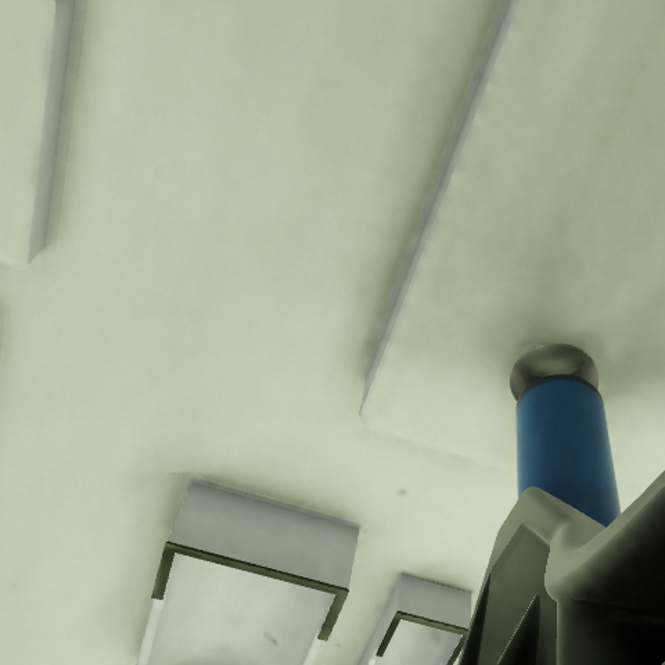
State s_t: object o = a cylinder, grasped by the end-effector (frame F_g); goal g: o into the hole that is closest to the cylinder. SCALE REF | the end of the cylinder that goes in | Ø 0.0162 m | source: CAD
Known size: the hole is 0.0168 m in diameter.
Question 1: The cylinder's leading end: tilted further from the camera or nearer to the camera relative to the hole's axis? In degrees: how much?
0 deg
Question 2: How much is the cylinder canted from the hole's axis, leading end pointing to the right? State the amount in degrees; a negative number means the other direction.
0
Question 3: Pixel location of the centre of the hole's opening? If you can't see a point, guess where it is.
[554, 381]
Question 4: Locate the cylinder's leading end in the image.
[559, 409]
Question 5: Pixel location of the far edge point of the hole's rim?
[557, 417]
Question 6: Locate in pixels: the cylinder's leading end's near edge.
[556, 372]
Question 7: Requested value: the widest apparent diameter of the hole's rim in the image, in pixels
88 px
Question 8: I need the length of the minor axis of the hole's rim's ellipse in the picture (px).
73 px
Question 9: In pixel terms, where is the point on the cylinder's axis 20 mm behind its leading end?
[565, 480]
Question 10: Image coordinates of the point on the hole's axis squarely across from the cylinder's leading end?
[556, 410]
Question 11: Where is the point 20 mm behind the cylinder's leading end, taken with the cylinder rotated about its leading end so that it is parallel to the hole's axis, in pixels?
[566, 480]
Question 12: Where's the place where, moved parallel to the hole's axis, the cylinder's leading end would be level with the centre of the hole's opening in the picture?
[557, 381]
